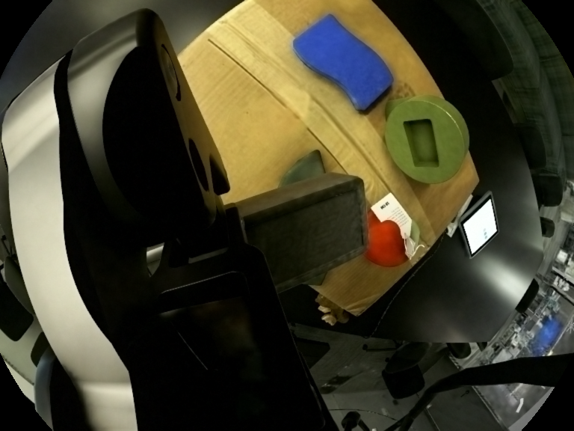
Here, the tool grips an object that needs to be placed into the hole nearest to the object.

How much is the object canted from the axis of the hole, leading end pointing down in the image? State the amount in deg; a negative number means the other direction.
2
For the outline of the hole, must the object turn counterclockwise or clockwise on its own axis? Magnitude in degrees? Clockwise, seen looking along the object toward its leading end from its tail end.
Counterclockwise, 1 degree
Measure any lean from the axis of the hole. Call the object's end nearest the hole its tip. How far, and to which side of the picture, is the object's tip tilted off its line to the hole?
16° to the right
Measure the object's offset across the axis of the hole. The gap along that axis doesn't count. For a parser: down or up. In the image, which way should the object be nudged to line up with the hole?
down
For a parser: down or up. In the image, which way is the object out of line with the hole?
up
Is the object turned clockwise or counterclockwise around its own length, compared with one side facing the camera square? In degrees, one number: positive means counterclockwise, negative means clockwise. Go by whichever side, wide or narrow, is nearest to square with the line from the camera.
-27
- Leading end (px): (353, 210)
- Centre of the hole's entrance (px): (422, 144)
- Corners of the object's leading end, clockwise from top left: (335, 172), (364, 177), (372, 249), (345, 234)
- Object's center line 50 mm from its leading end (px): (283, 239)
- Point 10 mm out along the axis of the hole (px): (418, 147)
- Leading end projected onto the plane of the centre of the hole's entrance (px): (423, 143)
